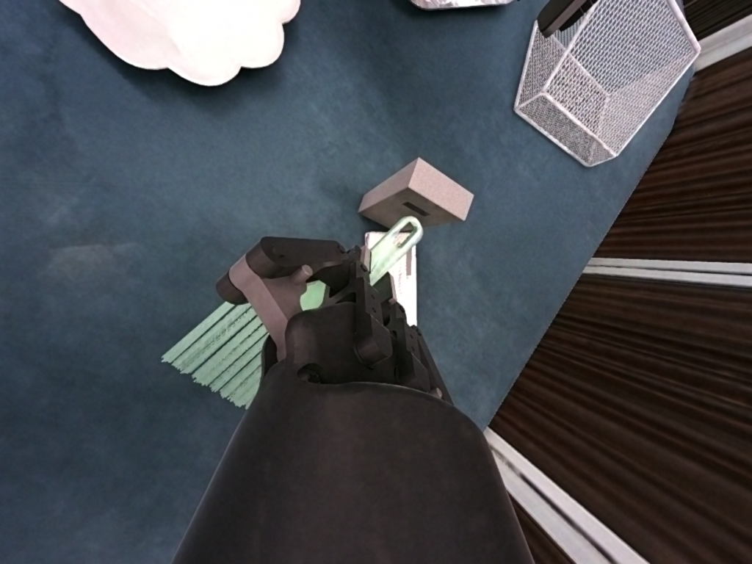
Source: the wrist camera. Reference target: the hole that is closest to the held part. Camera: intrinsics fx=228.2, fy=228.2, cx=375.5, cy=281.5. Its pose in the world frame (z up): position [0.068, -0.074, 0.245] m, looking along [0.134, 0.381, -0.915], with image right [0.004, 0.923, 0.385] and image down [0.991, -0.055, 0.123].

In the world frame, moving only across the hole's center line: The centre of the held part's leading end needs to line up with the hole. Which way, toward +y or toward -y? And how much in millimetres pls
-y, 4 mm
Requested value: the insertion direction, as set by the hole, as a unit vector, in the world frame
[-0.93, 0.38, 0.00]
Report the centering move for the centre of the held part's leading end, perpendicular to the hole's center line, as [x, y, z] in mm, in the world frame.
[-1.6, -3.9, -1.6]
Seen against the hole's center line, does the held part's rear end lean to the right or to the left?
left
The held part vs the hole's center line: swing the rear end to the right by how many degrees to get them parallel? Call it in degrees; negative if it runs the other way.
26
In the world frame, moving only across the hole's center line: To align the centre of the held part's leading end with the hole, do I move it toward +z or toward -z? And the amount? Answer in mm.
-z, 2 mm
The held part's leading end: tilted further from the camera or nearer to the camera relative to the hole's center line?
further
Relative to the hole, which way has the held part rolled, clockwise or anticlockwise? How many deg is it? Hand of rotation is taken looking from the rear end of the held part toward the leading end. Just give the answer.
0°
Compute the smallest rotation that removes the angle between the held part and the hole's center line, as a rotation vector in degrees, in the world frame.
[-3, -8, 25]
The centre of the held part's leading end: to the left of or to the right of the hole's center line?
right
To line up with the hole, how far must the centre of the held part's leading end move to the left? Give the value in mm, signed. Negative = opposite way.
4
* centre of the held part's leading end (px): (417,222)
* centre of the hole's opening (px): (416,209)
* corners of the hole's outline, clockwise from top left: (401,204), (408,201), (431,214), (424,216)
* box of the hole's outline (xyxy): [401, 201, 431, 216]
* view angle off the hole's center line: 69°
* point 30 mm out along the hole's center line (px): (403,244)
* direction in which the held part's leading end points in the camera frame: [0.72, -0.69, 0.05]
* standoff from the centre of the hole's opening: 9 mm
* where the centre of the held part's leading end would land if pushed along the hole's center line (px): (421,211)
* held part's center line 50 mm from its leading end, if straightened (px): (396,281)
